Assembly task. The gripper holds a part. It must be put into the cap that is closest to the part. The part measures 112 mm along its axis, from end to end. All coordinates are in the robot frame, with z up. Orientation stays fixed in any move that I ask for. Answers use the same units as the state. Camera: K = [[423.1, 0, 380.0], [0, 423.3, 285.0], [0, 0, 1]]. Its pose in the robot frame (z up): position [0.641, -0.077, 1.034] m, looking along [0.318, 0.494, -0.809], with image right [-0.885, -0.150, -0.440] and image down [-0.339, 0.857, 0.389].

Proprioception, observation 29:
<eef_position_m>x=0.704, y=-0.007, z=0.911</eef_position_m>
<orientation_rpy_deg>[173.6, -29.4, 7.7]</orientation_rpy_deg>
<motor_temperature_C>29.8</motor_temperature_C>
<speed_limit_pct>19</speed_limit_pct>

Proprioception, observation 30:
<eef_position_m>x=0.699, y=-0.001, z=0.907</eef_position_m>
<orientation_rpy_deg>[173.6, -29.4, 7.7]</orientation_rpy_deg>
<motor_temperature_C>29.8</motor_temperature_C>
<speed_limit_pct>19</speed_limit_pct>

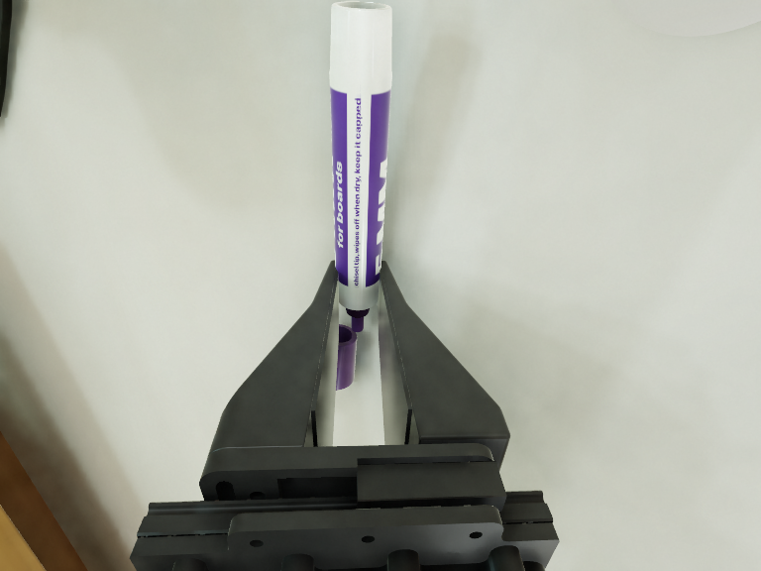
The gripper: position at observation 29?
x=0.704, y=-0.007, z=0.911
